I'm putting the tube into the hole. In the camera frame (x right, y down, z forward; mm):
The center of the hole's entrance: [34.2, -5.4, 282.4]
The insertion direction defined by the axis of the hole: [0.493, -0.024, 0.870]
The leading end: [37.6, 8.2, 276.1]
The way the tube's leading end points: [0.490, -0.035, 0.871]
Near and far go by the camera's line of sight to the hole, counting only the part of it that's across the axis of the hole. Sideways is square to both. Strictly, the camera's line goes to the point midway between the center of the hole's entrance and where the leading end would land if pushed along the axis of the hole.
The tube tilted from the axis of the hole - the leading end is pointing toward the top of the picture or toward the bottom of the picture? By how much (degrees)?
1 degree up

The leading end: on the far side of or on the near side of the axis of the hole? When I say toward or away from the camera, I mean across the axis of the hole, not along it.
near side

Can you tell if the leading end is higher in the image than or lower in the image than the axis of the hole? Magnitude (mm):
13.9 mm lower
